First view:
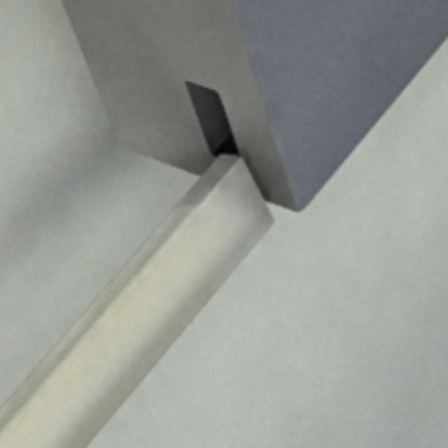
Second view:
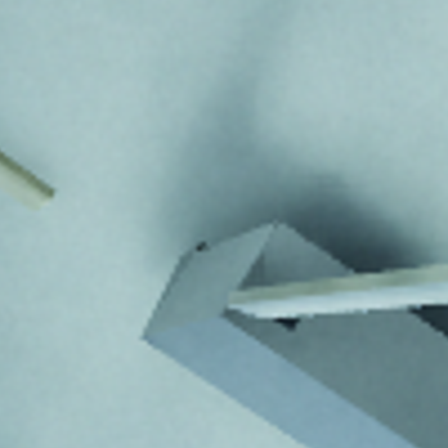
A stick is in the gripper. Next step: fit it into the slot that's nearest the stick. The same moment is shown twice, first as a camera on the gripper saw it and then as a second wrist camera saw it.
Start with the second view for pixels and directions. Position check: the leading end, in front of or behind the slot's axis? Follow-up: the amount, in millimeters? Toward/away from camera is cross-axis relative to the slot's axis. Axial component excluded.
5 mm in front
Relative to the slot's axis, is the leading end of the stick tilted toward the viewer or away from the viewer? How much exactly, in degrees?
1° toward
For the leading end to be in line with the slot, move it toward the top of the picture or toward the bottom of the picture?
Down
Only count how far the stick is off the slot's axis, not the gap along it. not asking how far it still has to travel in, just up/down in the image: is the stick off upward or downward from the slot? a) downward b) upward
b
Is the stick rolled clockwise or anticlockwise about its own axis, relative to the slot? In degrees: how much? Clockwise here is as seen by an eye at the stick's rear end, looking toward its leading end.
14° anticlockwise
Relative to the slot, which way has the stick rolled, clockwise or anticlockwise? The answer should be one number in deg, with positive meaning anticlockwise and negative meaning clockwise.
+14
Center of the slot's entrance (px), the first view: (214, 124)
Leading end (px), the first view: (247, 188)
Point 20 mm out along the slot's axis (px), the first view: (45, 317)
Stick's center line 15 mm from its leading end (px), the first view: (127, 325)
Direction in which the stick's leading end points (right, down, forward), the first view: [0.59, -0.69, 0.42]
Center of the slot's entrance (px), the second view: (277, 309)
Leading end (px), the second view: (246, 305)
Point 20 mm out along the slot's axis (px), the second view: (324, 297)
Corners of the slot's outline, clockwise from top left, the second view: (262, 287), (302, 314), (292, 331), (252, 304)
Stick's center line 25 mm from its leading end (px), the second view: (310, 299)
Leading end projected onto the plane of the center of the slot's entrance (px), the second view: (244, 305)
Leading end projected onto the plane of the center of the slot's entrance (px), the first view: (255, 178)
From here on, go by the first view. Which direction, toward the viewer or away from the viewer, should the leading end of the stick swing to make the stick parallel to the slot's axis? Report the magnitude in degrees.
4° toward
